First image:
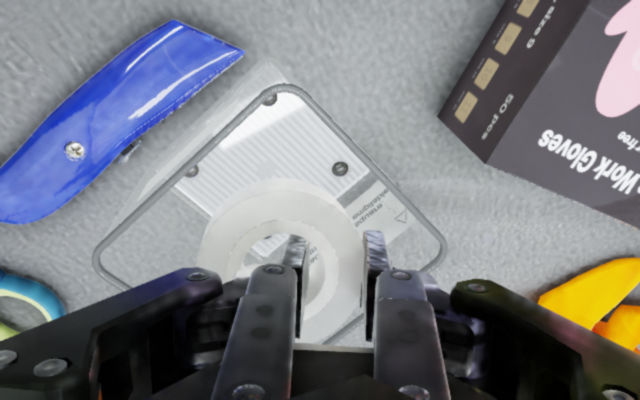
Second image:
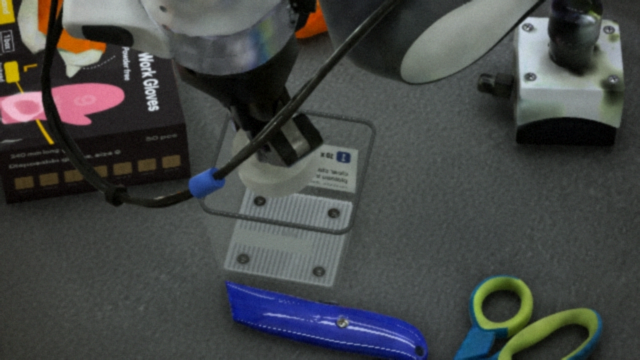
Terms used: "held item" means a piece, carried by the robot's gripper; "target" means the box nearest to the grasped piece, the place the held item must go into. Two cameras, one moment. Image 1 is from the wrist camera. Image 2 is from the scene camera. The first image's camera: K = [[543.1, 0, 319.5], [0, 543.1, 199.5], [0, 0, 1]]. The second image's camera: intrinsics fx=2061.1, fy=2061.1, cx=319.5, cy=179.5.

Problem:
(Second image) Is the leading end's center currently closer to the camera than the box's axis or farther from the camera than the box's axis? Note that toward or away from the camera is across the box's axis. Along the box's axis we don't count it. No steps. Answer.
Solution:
Closer
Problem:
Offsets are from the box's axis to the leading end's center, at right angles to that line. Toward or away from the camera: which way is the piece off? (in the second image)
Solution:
Toward the camera
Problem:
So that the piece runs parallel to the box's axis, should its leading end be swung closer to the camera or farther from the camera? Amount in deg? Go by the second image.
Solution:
11 degrees closer
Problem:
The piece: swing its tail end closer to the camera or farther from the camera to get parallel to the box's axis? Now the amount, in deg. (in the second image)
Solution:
11 degrees farther
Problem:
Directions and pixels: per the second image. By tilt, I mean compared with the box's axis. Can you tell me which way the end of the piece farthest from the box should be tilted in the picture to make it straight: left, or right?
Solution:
Right
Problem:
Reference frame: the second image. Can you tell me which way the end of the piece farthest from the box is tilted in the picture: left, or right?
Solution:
Left
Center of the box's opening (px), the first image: (279, 258)
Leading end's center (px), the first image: (280, 253)
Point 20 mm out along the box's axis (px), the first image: (284, 293)
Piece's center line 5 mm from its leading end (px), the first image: (281, 258)
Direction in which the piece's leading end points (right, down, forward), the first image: [-0.11, -0.25, 0.96]
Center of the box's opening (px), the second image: (289, 164)
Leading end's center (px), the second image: (278, 161)
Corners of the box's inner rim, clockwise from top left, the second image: (234, 100), (374, 122), (347, 231), (200, 207)
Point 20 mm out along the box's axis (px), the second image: (289, 143)
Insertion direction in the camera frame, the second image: [-0.02, 0.65, 0.76]
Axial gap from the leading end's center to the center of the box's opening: 8.4 mm
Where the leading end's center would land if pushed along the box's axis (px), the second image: (278, 169)
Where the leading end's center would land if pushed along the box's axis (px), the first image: (278, 239)
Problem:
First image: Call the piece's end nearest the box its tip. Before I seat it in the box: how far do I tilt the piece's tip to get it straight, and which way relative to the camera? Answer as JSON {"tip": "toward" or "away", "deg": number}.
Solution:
{"tip": "toward", "deg": 16}
